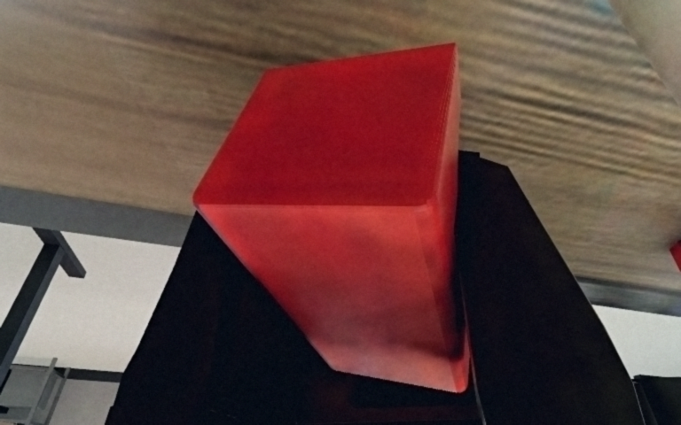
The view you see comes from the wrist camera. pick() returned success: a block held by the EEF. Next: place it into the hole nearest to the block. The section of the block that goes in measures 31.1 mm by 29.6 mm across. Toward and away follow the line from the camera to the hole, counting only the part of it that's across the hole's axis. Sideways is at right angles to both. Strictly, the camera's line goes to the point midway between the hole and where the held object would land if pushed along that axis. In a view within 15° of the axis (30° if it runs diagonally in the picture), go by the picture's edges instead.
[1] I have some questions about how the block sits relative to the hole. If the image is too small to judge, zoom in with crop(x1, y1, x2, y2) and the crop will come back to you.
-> crop(170, 25, 570, 425)
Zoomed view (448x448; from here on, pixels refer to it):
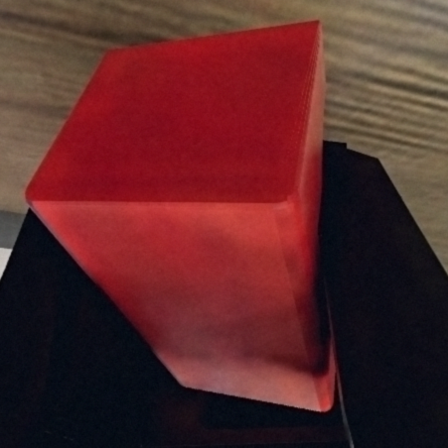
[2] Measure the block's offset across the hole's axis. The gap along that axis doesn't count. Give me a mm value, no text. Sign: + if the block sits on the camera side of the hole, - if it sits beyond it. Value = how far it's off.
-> -3.9
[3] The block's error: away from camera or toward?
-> Away from the camera.
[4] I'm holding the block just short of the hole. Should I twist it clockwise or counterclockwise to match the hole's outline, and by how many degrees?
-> Counterclockwise, 13 degrees.
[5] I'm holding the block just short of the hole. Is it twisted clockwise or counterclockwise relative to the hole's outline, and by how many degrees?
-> Clockwise, 13 degrees.
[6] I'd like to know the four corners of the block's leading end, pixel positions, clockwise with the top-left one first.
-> (208, 266), (341, 276), (333, 415), (177, 387)
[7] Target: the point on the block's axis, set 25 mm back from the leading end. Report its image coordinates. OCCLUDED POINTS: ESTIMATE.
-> (237, 268)
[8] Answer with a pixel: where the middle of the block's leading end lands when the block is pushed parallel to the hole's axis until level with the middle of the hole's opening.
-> (262, 332)
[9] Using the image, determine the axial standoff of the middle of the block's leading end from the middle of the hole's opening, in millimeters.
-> 1.5
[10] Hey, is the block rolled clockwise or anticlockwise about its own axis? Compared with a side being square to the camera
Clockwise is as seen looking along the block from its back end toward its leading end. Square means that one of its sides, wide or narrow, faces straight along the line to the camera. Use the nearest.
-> clockwise
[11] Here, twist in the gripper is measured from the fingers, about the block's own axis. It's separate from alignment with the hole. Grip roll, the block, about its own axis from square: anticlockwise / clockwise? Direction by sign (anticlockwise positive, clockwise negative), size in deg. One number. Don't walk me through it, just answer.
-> -13
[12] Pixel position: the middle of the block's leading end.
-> (261, 330)
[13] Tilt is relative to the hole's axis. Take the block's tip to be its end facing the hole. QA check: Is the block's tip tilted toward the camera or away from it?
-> The tip is tilted 5° toward the camera.
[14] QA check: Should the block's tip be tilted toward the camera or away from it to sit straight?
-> The tip should be tilted 5° away from the camera.
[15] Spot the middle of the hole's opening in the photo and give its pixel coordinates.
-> (270, 348)
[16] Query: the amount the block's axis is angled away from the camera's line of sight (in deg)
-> 26
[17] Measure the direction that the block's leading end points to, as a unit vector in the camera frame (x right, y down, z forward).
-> [0.29, 0.62, 0.73]
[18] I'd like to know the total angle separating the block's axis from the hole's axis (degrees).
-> 6
